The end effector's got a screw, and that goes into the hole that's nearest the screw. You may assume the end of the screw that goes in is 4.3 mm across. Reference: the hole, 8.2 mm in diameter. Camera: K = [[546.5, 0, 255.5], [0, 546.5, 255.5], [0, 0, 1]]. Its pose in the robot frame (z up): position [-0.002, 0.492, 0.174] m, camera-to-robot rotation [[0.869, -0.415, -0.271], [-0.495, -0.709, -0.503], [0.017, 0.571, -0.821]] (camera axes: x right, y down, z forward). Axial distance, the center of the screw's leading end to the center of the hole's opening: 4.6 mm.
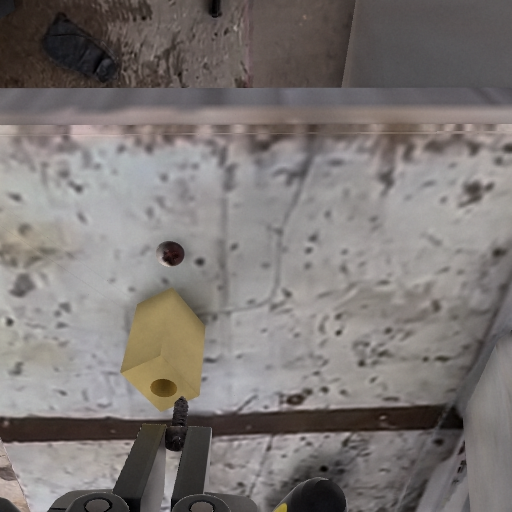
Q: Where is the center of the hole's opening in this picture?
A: (163, 388)
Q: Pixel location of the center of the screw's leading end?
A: (182, 397)
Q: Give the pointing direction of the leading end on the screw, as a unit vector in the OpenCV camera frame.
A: [-0.01, -0.56, 0.83]
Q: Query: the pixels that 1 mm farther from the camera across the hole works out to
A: 2.2
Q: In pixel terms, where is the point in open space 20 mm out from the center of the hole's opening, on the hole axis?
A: (154, 443)
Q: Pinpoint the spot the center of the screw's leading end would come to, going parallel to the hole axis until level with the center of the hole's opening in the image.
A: (183, 385)
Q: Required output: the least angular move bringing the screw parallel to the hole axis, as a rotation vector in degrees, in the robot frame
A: [1, 0, 0]
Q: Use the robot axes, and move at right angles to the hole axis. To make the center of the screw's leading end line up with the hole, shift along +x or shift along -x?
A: -x
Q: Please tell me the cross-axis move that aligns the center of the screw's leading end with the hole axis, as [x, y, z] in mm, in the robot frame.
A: [-5.9, 2.1, 0.0]
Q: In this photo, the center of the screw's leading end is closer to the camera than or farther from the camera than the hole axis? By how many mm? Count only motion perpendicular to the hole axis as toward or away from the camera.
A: Closer, 2.2 mm
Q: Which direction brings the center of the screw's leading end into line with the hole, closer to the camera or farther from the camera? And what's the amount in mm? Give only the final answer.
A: Farther, 2.2 mm
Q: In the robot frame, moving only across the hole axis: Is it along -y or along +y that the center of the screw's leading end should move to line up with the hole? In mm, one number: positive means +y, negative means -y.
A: 2.1
